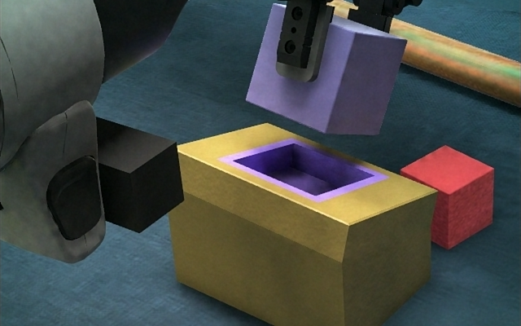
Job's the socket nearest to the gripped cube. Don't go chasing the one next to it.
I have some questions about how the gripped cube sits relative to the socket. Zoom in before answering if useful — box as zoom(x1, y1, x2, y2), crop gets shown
zoom(150, 0, 460, 310)
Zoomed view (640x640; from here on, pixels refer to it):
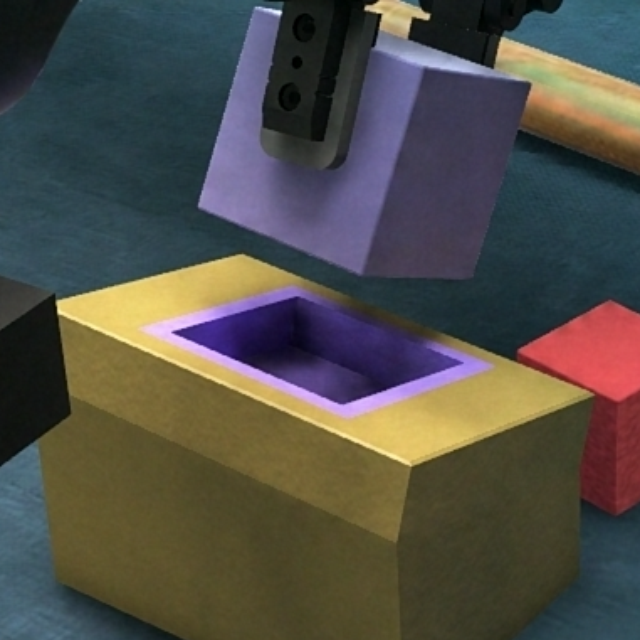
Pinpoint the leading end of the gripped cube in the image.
(335, 244)
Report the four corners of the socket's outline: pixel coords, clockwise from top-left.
(169, 332), (297, 295), (465, 363), (342, 405)
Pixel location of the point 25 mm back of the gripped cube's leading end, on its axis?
(365, 145)
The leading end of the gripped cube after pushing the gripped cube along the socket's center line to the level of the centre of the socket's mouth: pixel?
(321, 322)
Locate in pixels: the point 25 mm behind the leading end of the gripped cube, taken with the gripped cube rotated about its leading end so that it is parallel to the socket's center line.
(353, 145)
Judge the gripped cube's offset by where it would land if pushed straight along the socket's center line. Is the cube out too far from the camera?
Yes
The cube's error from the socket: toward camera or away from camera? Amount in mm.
Away from camera, 18.6 mm.
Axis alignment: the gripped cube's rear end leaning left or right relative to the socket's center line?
Right
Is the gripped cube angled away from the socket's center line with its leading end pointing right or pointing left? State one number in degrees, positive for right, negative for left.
-7
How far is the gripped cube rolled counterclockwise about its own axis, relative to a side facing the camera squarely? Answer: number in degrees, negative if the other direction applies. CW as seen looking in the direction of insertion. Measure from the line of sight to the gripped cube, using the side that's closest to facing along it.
-32
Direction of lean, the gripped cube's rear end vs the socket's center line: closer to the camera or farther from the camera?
Farther
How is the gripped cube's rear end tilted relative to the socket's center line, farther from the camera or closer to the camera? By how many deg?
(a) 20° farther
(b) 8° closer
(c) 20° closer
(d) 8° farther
d
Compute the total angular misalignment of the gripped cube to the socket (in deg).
10
